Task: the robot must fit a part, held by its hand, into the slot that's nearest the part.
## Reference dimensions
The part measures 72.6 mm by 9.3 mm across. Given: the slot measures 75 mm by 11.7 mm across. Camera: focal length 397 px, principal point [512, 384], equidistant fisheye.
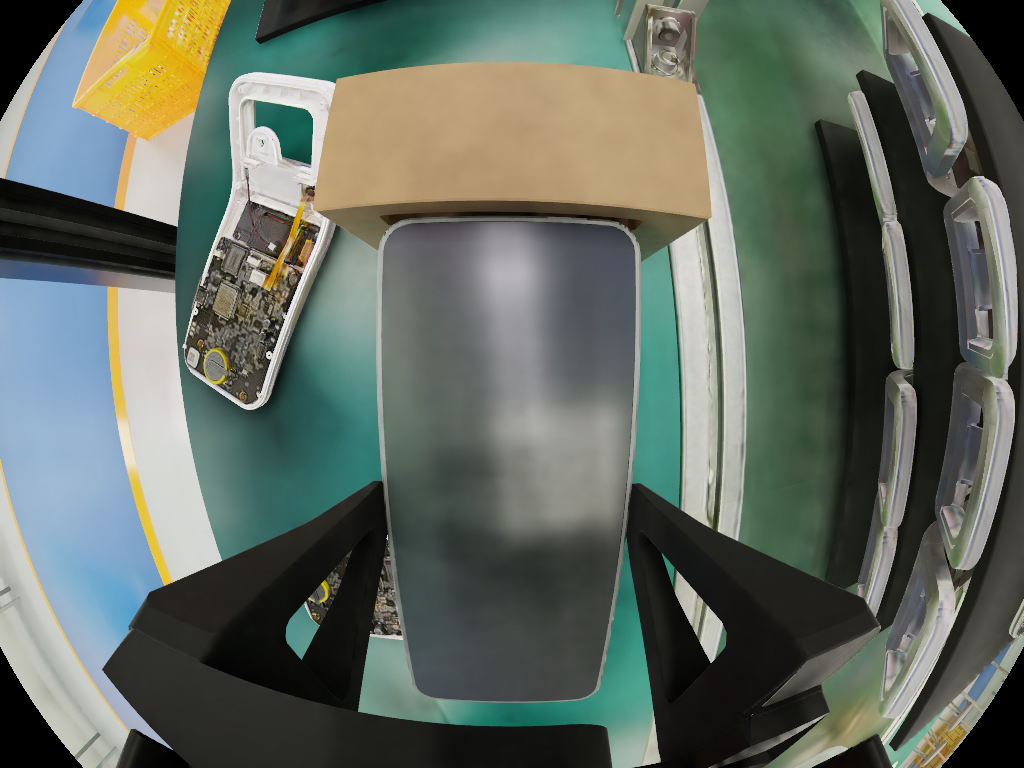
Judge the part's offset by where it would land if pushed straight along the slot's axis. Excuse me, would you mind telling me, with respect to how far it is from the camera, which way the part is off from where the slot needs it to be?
Too near the camera

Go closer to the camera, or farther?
Farther.

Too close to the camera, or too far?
Too close.
